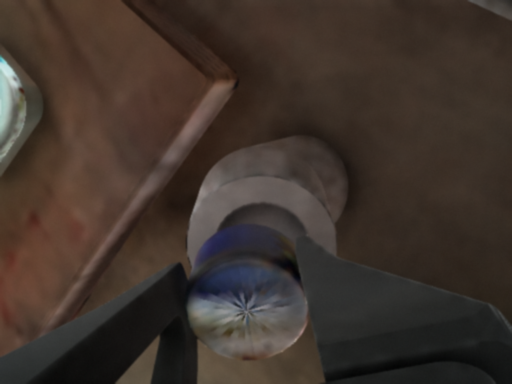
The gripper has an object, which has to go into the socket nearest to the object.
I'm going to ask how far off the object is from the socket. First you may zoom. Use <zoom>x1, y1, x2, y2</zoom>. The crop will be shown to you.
<zoom>140, 114, 410, 384</zoom>
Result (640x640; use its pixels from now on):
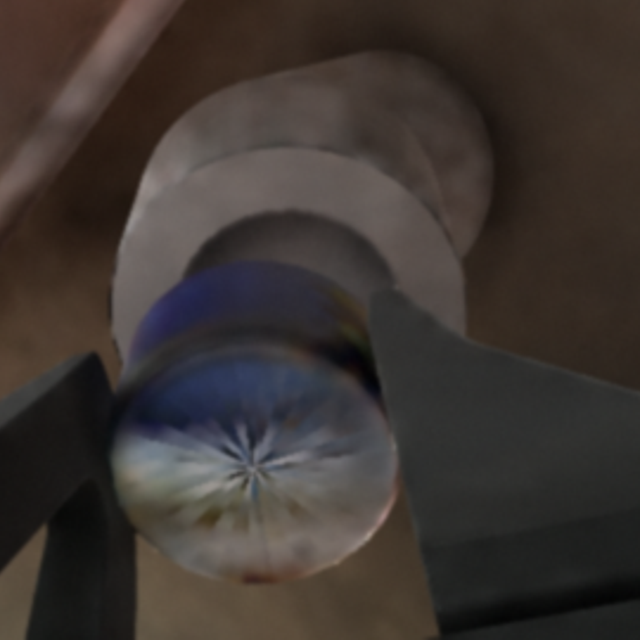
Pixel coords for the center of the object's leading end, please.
x=258, y=384
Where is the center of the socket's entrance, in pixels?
x=287, y=314
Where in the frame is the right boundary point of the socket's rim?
x=401, y=318
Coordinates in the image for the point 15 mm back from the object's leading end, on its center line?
x=254, y=460
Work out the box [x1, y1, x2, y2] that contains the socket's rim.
[175, 209, 400, 413]
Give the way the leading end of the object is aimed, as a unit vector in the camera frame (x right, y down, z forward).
[0.02, -0.35, 0.94]
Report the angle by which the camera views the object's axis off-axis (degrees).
30°
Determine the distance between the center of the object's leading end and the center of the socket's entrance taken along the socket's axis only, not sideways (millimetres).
33.3 mm
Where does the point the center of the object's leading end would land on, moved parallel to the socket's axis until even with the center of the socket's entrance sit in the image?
x=266, y=261
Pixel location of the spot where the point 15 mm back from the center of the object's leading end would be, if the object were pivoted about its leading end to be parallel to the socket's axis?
x=254, y=460
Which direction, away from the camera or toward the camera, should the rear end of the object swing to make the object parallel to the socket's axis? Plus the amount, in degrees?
0°
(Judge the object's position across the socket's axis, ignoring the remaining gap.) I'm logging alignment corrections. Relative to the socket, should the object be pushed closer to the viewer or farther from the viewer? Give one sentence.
It should be pushed farther from the viewer.
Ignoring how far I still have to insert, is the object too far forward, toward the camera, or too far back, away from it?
It's too far forward.
